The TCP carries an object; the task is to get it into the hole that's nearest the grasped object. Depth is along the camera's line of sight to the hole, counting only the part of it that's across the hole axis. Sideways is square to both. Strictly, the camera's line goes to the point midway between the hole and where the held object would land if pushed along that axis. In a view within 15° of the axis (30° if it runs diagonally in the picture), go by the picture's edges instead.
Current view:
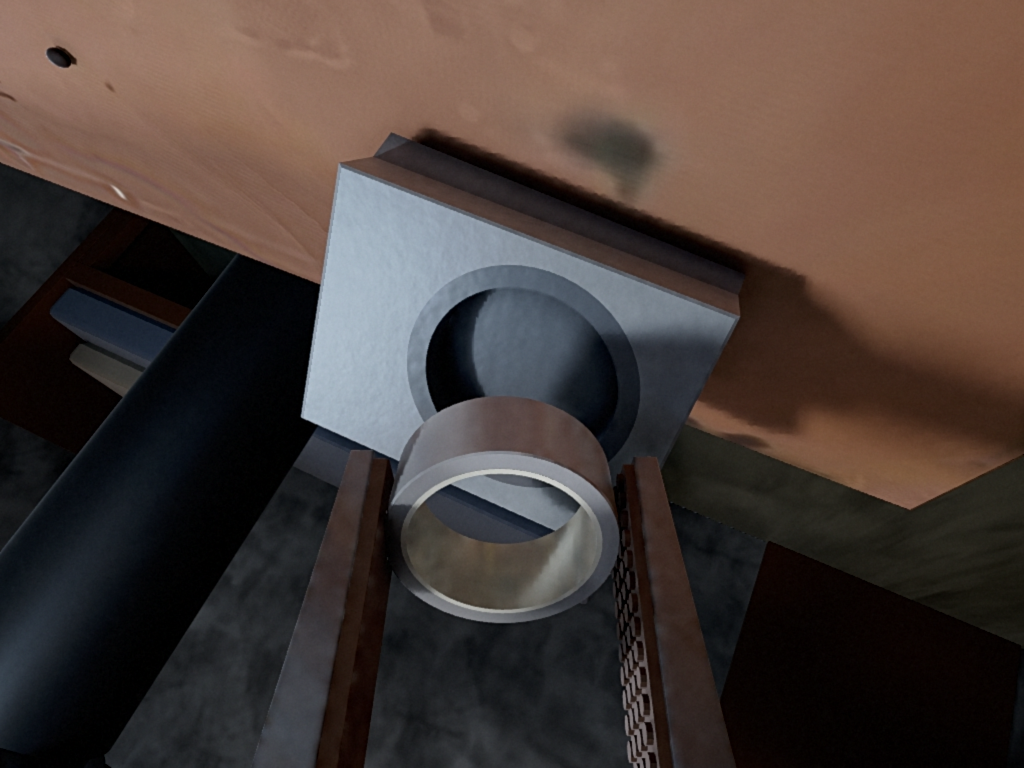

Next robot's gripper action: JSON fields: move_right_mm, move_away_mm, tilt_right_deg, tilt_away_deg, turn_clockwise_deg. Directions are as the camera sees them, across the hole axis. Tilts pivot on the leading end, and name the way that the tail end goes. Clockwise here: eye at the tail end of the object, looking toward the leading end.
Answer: {"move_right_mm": -9.0, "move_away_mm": -12.2, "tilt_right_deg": -18, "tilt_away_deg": 1, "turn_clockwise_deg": 0}
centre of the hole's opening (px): (517, 384)
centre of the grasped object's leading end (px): (503, 483)
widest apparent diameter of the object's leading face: 211 px
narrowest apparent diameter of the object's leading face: 162 px
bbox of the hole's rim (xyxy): [425, 287, 617, 470]
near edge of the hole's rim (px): (565, 303)
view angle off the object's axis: 40.9 degrees
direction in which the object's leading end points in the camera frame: [0.01, -0.53, 0.85]
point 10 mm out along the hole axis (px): (504, 402)
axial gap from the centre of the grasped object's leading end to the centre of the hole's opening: 19 mm
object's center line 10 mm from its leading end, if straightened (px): (488, 510)
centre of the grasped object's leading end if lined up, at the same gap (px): (492, 421)
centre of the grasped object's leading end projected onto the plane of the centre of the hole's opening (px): (526, 441)
